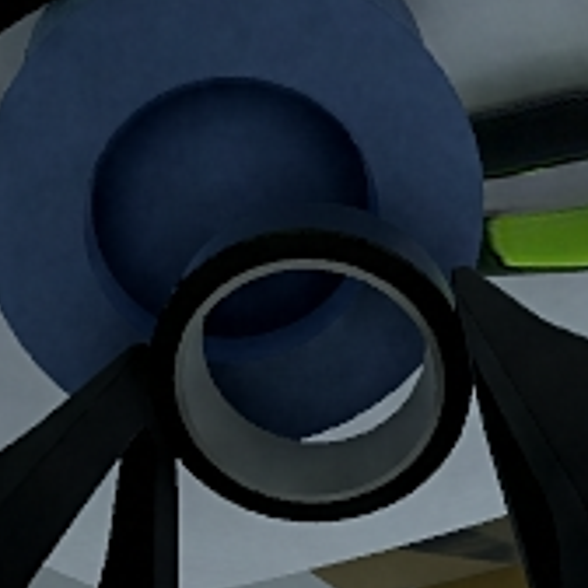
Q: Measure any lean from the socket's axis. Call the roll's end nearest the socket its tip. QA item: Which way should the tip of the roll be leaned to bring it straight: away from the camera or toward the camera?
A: The tip should be leaned 4° toward the camera.
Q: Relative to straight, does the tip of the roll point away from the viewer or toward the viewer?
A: away
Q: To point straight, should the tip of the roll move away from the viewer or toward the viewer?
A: toward
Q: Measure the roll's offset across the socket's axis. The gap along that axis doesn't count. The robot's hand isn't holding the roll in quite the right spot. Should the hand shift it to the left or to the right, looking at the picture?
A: It should shift it to the left.
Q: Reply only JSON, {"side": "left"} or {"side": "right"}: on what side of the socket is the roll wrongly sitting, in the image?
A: {"side": "right"}
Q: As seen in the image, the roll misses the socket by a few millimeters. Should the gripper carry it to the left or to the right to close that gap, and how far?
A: To the left, 10.2 mm
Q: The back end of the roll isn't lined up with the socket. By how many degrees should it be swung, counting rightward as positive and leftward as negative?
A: +8°
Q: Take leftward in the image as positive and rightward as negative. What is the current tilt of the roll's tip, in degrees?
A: -8°
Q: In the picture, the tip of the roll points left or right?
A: right
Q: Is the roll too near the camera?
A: No
